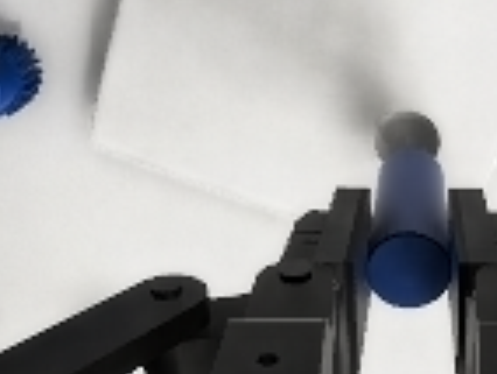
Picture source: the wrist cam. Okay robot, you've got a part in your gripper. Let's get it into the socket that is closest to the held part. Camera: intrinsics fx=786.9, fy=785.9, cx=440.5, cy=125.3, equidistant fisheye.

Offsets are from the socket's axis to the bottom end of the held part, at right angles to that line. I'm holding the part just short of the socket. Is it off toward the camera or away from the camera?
It's off away from the camera.

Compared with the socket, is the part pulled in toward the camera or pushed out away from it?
Pushed out

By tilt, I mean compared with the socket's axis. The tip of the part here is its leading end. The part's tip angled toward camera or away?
away

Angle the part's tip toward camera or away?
toward

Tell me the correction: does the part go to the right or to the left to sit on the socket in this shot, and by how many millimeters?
To the left, 1.7 millimeters

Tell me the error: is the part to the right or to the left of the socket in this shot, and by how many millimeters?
To the right, 1.7 millimeters
